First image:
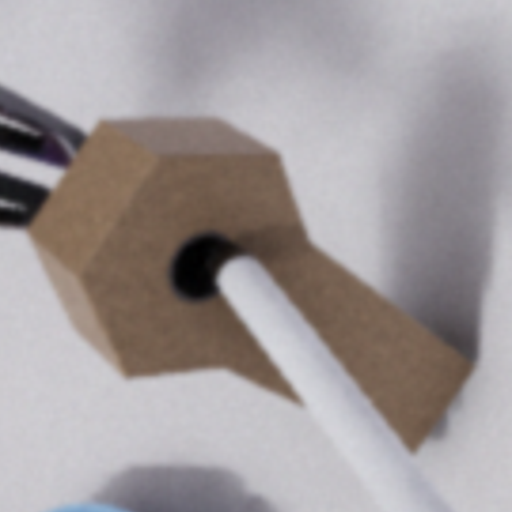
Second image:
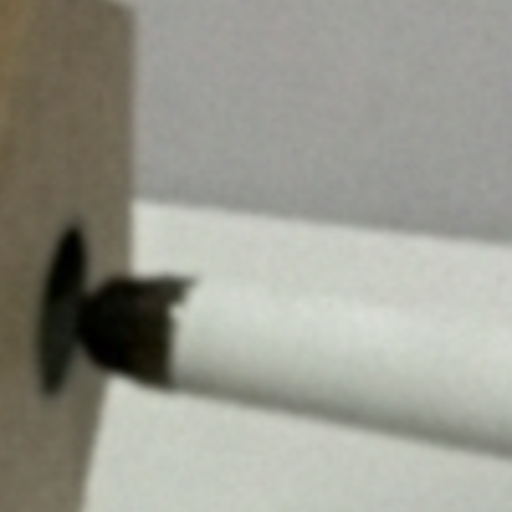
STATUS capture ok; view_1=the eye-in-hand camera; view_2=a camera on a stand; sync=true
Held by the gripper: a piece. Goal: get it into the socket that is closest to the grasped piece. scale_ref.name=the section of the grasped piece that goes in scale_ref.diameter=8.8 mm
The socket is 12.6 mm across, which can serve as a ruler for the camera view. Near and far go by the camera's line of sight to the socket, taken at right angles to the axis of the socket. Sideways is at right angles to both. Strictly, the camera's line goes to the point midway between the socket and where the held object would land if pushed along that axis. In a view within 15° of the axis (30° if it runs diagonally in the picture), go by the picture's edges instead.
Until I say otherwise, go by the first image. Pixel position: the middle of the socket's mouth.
(203, 267)
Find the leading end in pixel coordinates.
(220, 252)
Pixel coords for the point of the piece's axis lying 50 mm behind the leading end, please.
(338, 404)
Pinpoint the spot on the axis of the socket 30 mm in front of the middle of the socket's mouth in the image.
(286, 331)
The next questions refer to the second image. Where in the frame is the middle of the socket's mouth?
(63, 311)
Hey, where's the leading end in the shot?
(81, 318)
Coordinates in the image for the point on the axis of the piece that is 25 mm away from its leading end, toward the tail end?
(417, 379)
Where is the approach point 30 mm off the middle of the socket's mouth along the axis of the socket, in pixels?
(500, 373)
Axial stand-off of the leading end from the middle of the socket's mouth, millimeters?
0.4 mm
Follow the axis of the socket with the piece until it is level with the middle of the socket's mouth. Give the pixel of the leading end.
(76, 317)
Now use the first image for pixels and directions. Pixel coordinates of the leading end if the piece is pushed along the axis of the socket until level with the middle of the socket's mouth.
(219, 251)
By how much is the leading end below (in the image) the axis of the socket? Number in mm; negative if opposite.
-4.3
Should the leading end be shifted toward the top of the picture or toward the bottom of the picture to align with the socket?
down
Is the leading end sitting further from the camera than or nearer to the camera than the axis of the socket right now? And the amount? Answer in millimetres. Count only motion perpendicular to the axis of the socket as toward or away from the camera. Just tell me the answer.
further, 0.8 mm
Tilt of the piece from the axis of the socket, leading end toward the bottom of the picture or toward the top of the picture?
up
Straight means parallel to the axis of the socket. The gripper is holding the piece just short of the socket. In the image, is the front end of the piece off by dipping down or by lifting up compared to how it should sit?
up
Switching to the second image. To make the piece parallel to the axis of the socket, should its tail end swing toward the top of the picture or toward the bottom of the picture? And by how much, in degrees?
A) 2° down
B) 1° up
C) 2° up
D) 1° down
C
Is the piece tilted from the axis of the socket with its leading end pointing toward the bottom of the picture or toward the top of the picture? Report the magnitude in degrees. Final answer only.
up, 2°
